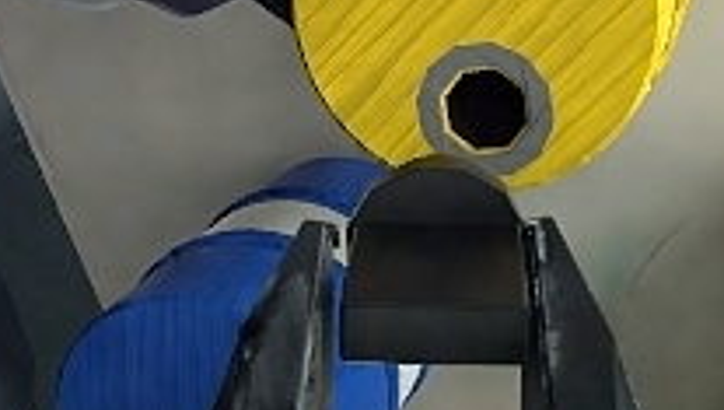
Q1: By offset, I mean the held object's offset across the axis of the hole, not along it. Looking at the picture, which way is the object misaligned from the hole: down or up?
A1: Down
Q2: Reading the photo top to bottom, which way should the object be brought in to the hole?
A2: Toward the top
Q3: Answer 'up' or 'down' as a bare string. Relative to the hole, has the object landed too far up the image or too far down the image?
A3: down
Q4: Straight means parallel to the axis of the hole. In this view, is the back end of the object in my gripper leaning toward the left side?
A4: No
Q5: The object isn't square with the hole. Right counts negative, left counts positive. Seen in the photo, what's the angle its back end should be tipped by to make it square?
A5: 14°
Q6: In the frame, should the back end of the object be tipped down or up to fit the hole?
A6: up
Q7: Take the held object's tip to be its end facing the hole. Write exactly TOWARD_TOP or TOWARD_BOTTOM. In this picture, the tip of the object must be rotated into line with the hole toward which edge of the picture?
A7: TOWARD_BOTTOM
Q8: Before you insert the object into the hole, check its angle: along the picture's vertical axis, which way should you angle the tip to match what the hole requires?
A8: Down
